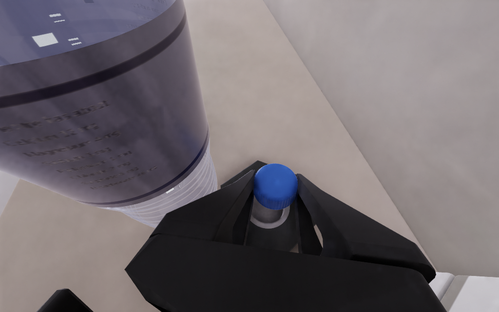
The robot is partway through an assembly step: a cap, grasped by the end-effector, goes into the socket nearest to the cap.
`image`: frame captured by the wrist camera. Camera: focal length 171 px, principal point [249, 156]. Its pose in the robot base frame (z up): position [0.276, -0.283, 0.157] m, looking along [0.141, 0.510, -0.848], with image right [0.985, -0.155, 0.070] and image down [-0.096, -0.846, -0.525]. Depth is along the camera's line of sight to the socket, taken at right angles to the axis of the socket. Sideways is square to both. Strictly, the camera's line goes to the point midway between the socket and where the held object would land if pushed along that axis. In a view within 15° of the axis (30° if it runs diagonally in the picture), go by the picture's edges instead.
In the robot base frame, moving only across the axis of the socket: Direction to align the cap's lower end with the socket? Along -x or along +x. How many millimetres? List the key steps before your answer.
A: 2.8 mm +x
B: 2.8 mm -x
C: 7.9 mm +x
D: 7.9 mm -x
Move right ≈ -0.2 mm, along [0.77, -0.64, 0.00]
Move farther from the camera ≈ -4.1 mm, along [0.64, 0.77, 0.00]
x: -0.2 × 0.77 + -4.1 × 0.64 = -2.8 mm
=> B

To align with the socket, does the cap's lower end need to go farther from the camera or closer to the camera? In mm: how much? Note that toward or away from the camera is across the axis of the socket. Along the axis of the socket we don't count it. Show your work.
Bottom at [274, 189], socket at [266, 203]
Gap along the axis ≈ 22.0 mm
Pushed straight in, it lands at [269, 199]
Its miss has a component of 4.9 px farther from the camera
Scale that way ≈ 1.18 px/mm
Offset = 4.9 / 1.18 = 4.2 mm
=> closer, 4.2 mm

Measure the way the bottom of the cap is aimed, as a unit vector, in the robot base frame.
[0.10, -0.15, -0.98]

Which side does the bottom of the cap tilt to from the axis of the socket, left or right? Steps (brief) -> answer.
Bottom at [274, 189]
10 mm back along its center line: [275, 182]
If it were straight, that would be at [277, 184]
The difference has a component of 2.7 px left
At about 1.55 px/mm, that's 2.7 / 1.55 = 1.7 mm
Its top leans asin(1.7 / 10) = 10° that way, so its bottom points right
=> right

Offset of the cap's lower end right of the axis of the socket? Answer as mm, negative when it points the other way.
0.2

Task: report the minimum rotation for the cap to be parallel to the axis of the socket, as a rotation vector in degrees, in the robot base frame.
[9, 6, 0]

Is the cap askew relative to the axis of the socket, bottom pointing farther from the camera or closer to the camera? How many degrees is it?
closer, 3°

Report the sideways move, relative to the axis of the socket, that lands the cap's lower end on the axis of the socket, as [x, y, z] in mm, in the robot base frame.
[-2.8, -3.1, 0.0]

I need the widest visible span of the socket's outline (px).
39 px

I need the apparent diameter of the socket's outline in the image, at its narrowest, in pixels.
36 px

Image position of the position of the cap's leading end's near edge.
[264, 207]

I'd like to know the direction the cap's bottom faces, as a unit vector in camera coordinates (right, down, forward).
[0.05, 0.63, 0.77]
